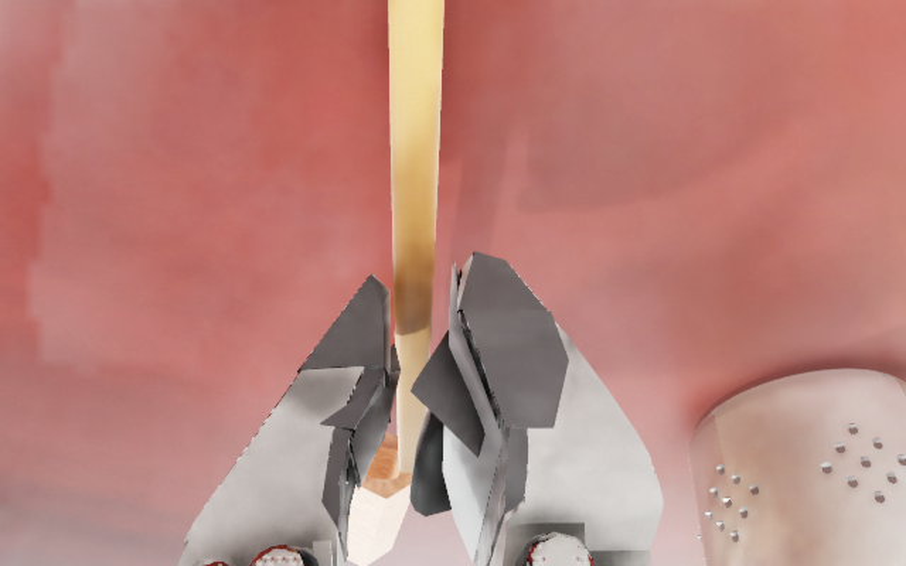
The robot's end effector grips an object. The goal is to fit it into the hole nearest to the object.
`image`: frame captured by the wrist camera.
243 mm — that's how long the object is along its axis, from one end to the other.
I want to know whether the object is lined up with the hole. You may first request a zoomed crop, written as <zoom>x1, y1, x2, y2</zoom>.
<zoom>340, 360, 490, 510</zoom>
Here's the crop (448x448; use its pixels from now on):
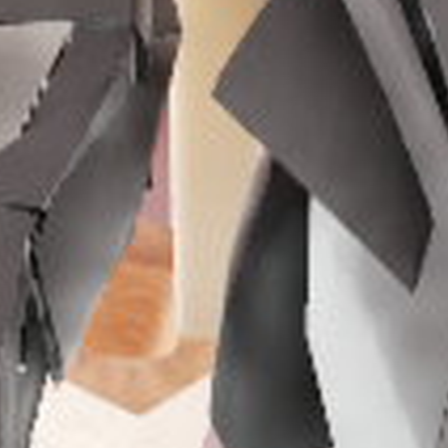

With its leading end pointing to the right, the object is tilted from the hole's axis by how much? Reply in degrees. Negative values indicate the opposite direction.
7

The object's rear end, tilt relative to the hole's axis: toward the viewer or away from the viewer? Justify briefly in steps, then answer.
If it were straight, the object would be seen about 26° from end-on
It's seen about 19° from end-on
Its rear end leans 26 - 19 = 7° toward the viewer, so its leading end points away from the viewer
Answer: toward

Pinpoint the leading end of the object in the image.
[214, 304]

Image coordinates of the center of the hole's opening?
[130, 310]

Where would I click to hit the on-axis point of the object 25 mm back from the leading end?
[216, 191]

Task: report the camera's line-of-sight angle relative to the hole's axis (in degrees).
26

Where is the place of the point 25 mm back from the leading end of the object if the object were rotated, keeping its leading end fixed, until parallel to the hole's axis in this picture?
[265, 161]

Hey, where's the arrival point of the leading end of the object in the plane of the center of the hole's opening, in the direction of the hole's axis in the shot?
[209, 319]
